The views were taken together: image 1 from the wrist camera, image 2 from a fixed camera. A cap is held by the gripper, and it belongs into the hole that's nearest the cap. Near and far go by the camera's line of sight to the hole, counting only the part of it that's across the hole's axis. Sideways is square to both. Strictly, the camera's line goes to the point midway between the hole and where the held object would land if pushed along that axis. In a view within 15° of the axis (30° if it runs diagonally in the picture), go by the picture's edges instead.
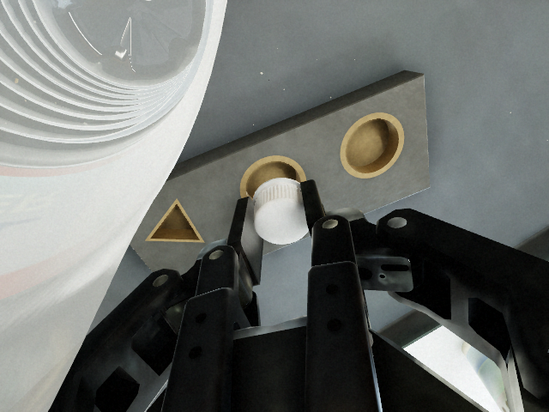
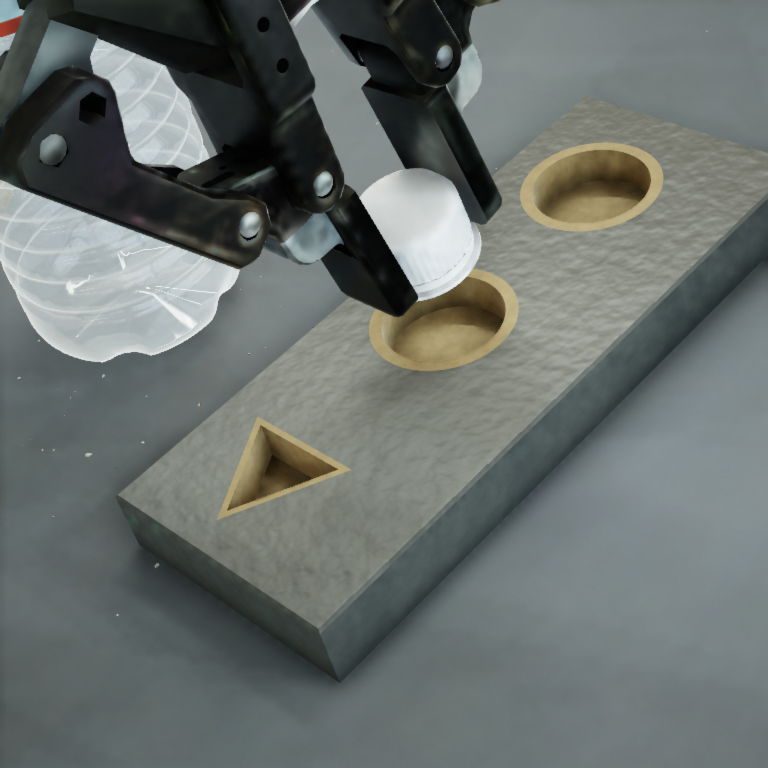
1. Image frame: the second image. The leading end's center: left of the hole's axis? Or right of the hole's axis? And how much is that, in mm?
Left, 0.6 mm
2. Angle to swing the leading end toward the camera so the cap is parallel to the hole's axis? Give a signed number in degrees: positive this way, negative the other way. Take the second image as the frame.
+8.5
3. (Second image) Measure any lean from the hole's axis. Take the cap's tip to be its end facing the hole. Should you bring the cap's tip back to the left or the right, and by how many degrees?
The left, 7.4°
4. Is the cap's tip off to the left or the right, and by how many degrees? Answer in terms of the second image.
The right, 7.4°
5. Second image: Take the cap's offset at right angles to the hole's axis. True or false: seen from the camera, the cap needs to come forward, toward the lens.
True
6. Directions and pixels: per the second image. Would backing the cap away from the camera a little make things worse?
Yes
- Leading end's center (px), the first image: (281, 202)
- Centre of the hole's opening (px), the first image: (273, 187)
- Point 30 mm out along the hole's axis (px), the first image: (286, 217)
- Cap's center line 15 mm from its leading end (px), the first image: (282, 221)
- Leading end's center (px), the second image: (424, 255)
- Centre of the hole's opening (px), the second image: (443, 317)
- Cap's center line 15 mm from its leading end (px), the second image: (404, 212)
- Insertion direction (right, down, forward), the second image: [0.22, 0.71, 0.67]
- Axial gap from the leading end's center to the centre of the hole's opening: 18.3 mm
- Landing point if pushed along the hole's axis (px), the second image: (439, 314)
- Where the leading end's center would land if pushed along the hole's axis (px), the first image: (273, 185)
